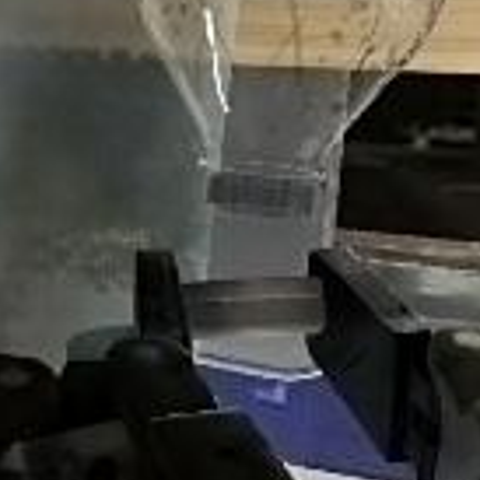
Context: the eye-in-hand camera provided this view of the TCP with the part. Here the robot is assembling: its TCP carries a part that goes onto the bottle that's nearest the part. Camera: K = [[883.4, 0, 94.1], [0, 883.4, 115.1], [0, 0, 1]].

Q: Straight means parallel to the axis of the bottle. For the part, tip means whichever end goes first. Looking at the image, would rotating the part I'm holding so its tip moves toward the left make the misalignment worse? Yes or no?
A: Yes
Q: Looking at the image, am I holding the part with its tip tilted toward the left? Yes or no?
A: Yes
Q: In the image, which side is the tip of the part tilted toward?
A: Left
